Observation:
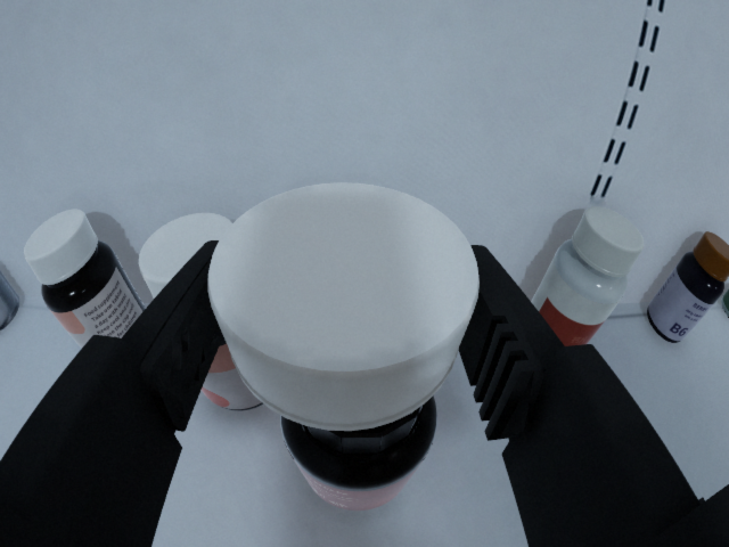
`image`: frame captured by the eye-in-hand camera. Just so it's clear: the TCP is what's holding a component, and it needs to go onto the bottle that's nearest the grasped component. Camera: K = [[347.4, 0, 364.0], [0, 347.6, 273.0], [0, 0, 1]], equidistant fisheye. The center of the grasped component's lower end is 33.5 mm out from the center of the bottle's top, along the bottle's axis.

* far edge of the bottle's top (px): (359, 316)
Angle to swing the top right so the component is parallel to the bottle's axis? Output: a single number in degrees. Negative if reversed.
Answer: -1
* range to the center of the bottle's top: 10.4 cm
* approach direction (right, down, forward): [-0.03, 0.71, 0.70]
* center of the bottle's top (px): (360, 372)
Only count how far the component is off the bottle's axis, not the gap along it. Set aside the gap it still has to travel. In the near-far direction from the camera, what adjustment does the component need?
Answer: Move it farther from the camera.
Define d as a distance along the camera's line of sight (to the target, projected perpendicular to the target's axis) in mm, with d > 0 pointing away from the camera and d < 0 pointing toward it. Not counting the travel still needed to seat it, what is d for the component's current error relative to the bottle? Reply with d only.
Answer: -6
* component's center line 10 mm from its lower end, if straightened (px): (342, 287)
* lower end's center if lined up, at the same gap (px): (363, 297)
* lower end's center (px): (343, 320)
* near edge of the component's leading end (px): (341, 431)
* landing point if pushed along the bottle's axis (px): (346, 391)
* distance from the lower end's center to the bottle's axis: 7 mm
